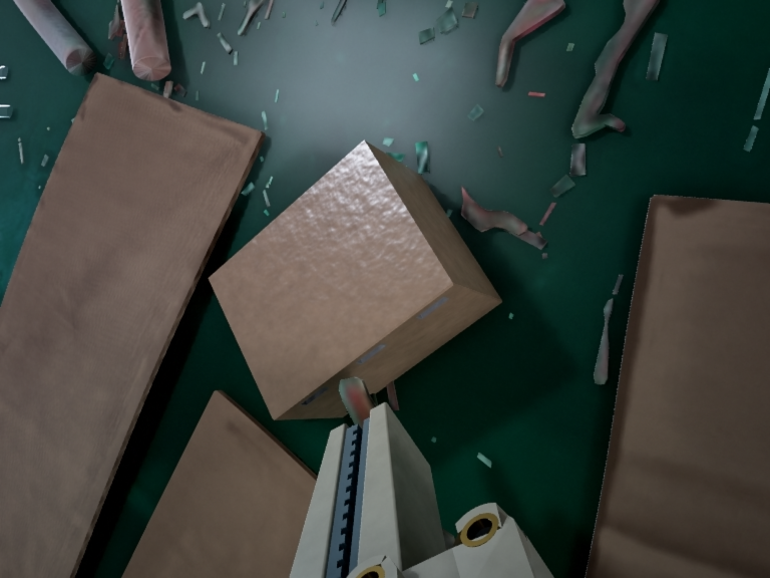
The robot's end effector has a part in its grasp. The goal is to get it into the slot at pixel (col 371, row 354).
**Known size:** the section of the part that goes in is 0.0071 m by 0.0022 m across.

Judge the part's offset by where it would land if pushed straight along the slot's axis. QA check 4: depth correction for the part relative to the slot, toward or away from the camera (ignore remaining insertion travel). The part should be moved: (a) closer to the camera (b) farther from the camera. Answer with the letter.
b

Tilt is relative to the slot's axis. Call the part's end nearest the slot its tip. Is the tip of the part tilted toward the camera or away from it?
toward

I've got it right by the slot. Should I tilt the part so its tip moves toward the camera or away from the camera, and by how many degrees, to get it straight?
Tip away from the camera, 8°

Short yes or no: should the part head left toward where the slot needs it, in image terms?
No

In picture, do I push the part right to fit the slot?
Yes

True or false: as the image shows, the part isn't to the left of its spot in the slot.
False
